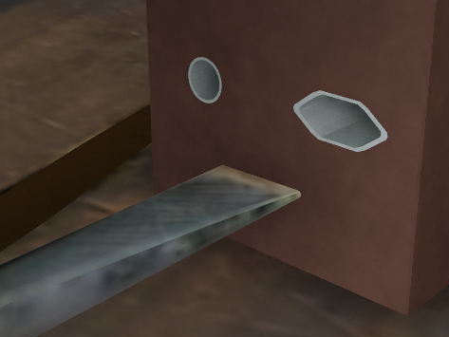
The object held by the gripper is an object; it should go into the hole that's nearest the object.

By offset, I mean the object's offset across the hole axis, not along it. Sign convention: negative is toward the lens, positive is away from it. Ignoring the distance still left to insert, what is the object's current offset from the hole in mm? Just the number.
-3.4
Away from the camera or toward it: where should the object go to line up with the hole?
Away from it
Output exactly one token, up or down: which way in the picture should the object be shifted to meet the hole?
up
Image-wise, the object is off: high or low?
Low
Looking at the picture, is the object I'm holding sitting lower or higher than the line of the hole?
lower
